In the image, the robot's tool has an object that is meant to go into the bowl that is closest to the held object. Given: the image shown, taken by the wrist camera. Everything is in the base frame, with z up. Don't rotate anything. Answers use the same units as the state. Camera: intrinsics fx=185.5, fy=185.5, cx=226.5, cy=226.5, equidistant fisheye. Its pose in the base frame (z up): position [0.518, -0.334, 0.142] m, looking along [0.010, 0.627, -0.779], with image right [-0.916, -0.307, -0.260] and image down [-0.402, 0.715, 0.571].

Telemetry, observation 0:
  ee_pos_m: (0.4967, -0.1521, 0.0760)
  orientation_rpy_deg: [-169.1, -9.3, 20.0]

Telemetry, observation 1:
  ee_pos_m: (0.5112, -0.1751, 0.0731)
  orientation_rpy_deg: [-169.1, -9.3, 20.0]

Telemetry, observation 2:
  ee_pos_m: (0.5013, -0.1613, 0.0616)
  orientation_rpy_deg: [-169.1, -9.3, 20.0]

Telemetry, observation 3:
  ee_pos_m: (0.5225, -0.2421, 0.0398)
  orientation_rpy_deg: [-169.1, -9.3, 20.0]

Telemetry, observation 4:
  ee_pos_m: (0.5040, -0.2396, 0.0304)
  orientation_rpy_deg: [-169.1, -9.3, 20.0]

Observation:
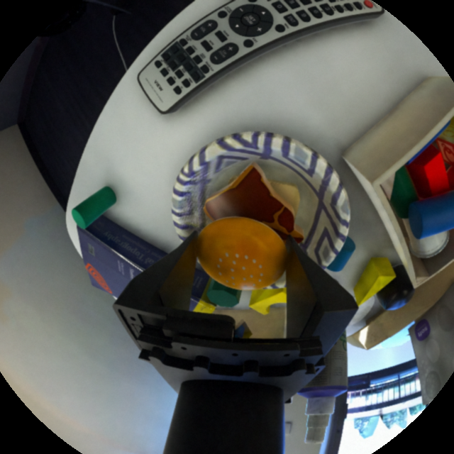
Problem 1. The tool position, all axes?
(0.5040, -0.2396, 0.0304)

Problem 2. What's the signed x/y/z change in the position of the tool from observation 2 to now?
(0.0027, -0.0783, -0.0312)
